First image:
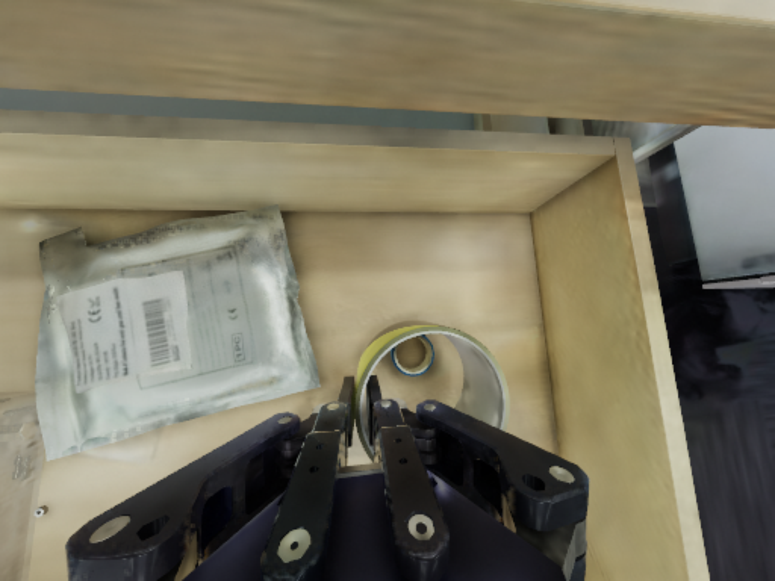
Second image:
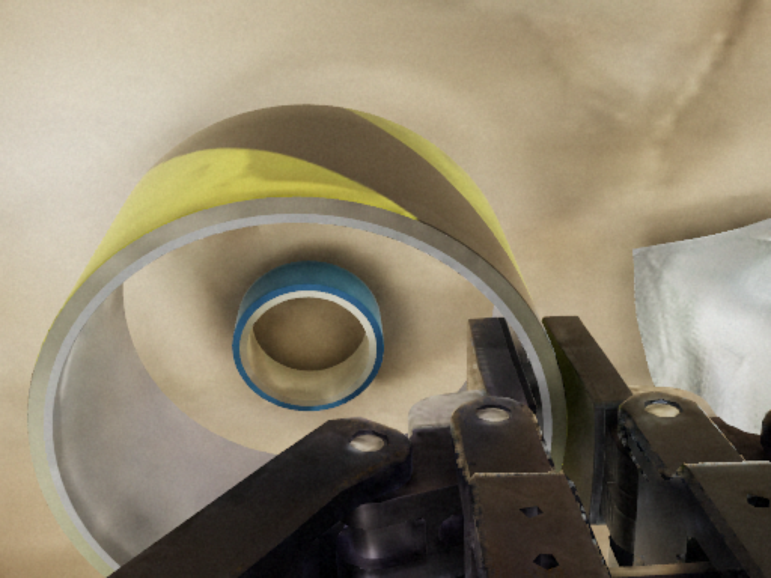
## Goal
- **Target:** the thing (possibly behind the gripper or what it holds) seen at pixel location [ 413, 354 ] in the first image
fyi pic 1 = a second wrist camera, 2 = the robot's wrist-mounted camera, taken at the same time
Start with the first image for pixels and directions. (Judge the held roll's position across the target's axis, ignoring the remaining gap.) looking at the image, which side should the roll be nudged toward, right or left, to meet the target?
right

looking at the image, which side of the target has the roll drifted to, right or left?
left

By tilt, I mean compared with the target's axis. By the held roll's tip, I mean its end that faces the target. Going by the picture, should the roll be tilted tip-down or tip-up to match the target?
tip-down

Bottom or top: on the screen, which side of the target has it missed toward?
bottom
